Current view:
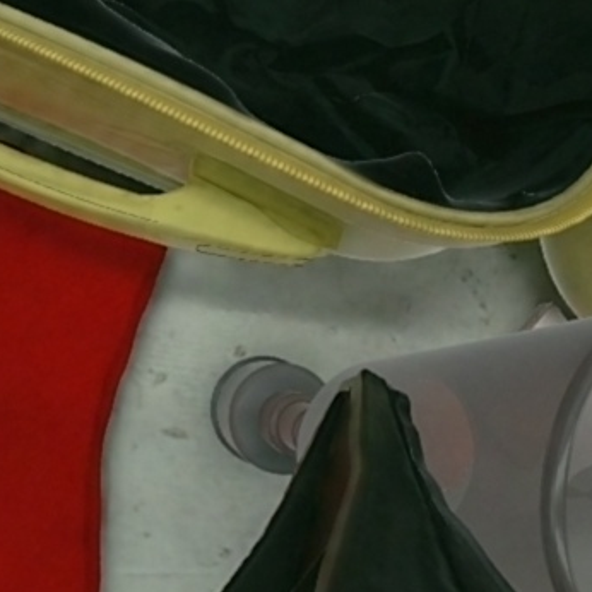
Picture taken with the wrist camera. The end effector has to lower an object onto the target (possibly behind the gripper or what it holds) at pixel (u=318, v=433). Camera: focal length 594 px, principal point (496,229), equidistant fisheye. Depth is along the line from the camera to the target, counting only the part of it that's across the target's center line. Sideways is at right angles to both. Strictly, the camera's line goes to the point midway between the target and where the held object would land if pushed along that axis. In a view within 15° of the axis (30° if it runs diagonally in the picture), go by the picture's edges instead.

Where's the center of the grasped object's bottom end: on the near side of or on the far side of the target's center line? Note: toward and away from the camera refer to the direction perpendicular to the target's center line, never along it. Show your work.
Leading end at (390,454), target at (318,433)
Gap along the axis ≈ 31.2 mm
Pushed straight on, it lands at (349,439)
Its miss has a component of 32.0 px to the far side
Scale that way ≈ 3.15 px/mm
Offset = 32.0 / 3.15 = 10.2 mm
Answer: far side
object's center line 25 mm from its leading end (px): (437,461)
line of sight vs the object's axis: 24°
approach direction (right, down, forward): [-0.55, 0.20, 0.81]
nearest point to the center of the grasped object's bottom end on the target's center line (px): (354,447)
